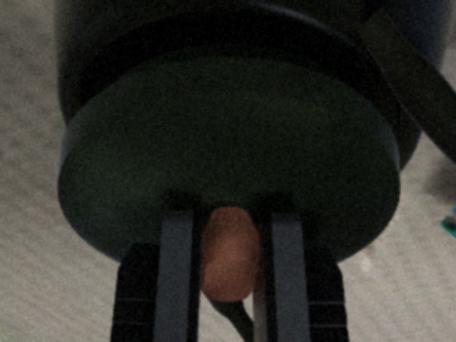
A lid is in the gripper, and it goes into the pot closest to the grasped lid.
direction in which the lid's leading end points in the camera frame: [-0.01, -0.88, 0.48]
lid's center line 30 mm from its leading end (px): (229, 277)
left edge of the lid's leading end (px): (90, 141)
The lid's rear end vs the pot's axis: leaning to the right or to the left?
right
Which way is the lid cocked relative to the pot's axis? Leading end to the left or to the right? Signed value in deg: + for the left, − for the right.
6
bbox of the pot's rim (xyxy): [74, 11, 403, 226]
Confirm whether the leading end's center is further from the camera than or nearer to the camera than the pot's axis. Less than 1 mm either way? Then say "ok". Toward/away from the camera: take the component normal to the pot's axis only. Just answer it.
nearer
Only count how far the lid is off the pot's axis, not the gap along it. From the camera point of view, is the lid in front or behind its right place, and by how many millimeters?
In front, 4.0 mm
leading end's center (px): (229, 147)
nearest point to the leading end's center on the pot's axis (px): (234, 160)
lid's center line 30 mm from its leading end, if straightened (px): (213, 276)
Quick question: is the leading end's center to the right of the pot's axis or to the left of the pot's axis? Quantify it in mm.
left, 1.4 mm
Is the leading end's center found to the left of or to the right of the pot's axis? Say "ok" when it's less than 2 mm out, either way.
ok
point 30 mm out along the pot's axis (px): (222, 262)
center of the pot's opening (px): (237, 140)
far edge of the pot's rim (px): (226, 225)
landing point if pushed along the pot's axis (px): (231, 127)
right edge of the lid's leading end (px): (364, 154)
